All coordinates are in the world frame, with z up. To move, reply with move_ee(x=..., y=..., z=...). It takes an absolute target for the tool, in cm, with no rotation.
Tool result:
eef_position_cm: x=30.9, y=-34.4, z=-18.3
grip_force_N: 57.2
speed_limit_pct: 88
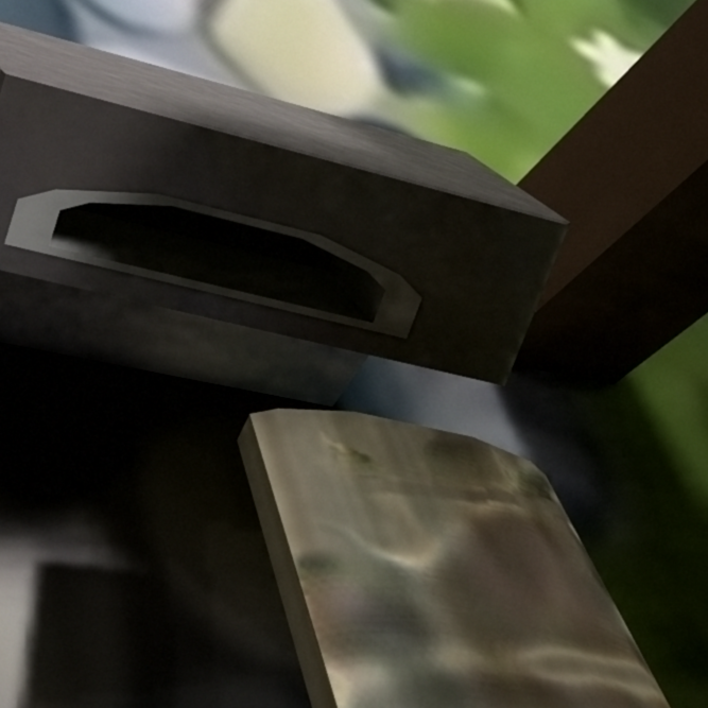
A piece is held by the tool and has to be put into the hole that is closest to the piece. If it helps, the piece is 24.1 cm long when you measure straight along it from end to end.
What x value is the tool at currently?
30.9 cm
